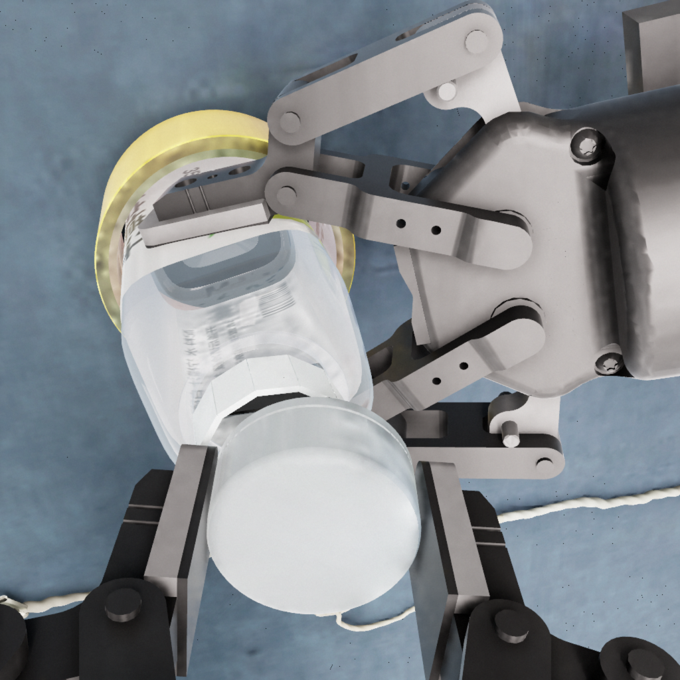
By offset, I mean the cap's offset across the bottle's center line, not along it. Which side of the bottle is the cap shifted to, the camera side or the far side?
The far side, 3.2 mm.

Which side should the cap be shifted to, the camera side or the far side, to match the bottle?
The camera side, 3.2 mm.

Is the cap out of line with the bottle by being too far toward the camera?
No

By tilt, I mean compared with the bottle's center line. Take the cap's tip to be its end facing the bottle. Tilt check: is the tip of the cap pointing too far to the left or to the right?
right

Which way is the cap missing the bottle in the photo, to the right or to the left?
It's missing it to the right.

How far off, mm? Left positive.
-5.4 mm

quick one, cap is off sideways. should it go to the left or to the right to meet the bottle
to the left
